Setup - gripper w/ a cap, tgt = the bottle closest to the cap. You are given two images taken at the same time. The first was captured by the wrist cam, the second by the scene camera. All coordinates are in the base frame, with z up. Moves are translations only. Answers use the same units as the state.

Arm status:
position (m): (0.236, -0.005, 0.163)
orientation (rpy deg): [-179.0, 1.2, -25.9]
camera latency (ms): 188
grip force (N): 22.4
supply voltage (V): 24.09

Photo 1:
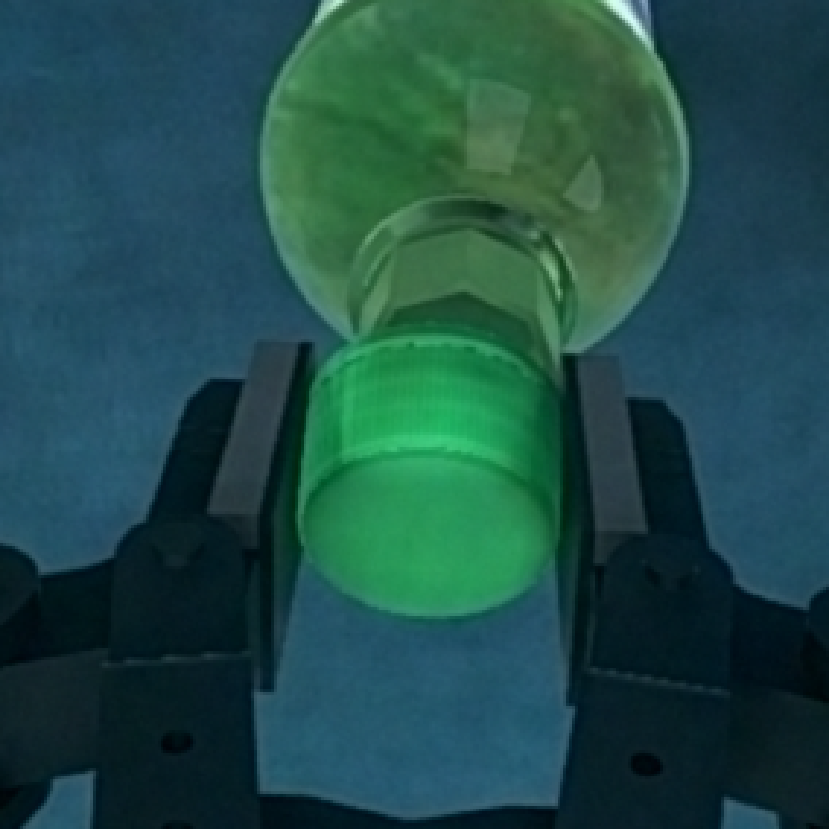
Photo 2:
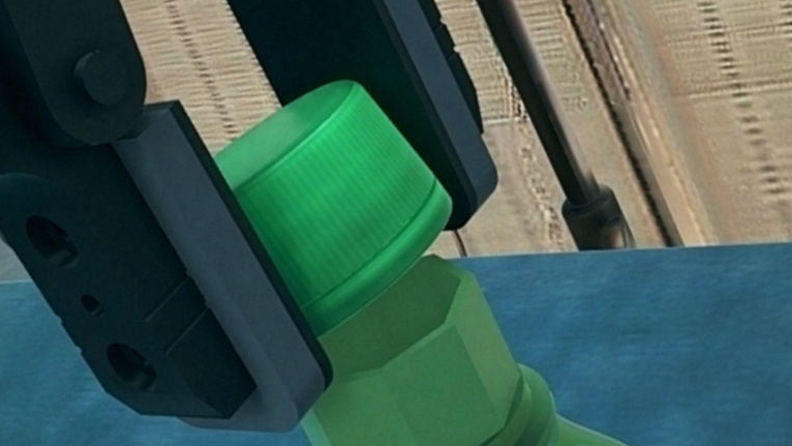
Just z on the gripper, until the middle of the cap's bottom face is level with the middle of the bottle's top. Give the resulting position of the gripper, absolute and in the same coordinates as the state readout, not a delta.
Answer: (0.236, -0.005, 0.159)
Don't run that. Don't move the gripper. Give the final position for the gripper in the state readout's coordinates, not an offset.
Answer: (0.236, -0.005, 0.163)
